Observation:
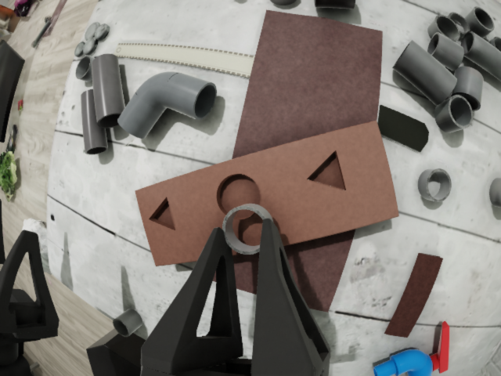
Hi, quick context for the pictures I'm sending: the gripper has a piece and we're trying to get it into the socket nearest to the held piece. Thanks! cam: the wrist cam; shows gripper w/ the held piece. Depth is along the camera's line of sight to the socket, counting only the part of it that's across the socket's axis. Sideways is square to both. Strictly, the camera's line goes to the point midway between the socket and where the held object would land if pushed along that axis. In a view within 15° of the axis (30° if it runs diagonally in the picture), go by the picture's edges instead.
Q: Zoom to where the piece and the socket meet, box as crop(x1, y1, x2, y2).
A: crop(200, 140, 360, 300)
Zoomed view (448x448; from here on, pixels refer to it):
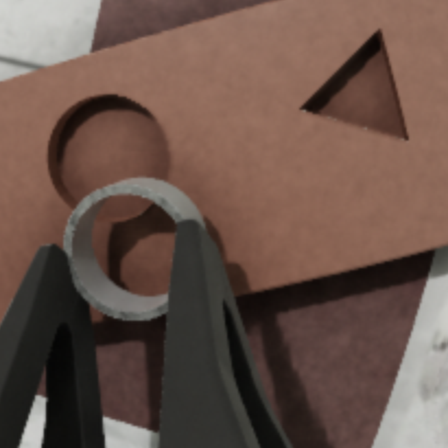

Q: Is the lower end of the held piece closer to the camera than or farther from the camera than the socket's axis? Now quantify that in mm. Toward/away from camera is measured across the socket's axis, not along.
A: 1.0 mm closer

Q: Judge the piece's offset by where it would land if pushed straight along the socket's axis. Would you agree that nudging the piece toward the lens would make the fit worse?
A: Yes

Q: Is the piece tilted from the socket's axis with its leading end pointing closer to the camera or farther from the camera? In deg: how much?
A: 4.5 degrees closer

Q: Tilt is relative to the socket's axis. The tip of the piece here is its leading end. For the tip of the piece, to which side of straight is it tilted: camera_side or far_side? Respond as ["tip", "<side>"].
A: ["tip", "camera_side"]

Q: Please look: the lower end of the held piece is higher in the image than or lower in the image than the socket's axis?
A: lower

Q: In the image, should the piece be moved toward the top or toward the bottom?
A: Top

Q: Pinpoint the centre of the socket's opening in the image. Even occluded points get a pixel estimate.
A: (106, 159)

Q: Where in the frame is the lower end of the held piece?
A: (144, 242)

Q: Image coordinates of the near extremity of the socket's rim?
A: (160, 125)

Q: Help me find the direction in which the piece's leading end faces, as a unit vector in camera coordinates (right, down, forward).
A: [0.31, -0.06, 0.95]

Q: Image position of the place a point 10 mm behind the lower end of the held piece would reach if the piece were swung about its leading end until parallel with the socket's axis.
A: (133, 253)

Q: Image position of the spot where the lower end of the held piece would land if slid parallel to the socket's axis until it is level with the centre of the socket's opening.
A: (155, 231)

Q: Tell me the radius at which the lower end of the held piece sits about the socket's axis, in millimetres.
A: 19.7
